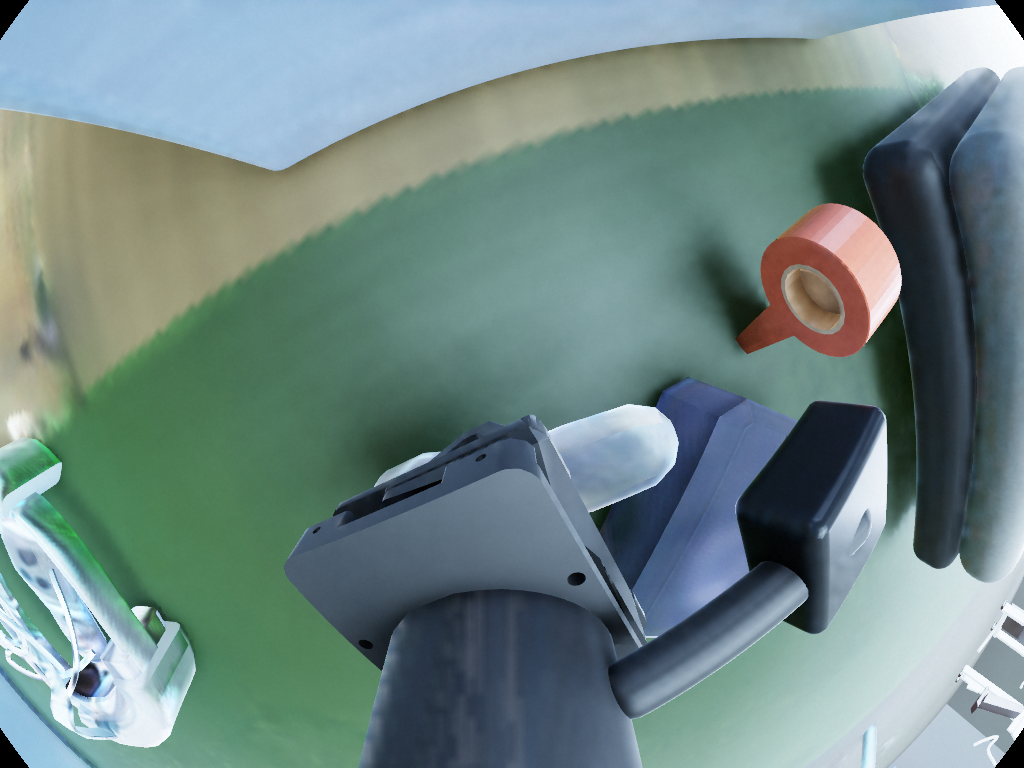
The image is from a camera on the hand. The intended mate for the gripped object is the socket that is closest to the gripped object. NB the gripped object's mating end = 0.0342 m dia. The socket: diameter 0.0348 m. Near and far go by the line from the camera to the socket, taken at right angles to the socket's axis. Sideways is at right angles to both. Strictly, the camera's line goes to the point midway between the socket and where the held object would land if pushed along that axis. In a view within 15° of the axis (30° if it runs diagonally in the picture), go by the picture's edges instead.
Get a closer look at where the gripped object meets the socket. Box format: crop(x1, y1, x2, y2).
crop(510, 190, 950, 630)
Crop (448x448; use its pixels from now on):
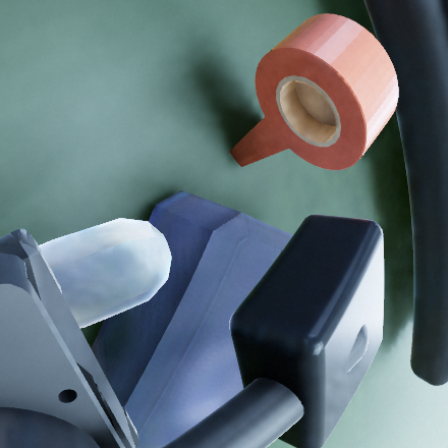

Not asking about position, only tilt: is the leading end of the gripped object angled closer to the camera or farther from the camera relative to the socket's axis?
closer

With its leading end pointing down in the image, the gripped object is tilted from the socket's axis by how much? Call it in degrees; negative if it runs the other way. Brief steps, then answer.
Leading end at [167, 246]
30 mm back along its center line: [96, 273]
If it were straight, that would be at [108, 294]
The difference has a component of 24.8 px up in the image
At about 2.54 px/mm, that's 24.8 / 2.54 = 9.8 mm
Its tail end leans asin(9.8 / 30) = 19° that way, so its leading end points down in the image
So: +19

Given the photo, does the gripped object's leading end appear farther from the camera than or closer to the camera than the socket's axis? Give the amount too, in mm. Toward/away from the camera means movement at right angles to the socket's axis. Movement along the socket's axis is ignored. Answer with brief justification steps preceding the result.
Leading end at [167, 246], socket at [307, 112]
Gap along the axis ≈ 101.3 mm
Pushed straight in, it lands at [312, 108]
Its miss has a component of 6.5 px closer to the camera
Scale that way ≈ 1.29 px/mm
Offset = 6.5 / 1.29 = 5.0 mm
So: 5.0 mm closer
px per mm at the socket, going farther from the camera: 1.3
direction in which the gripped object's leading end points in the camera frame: [0.91, -0.35, -0.20]
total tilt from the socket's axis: 21 deg
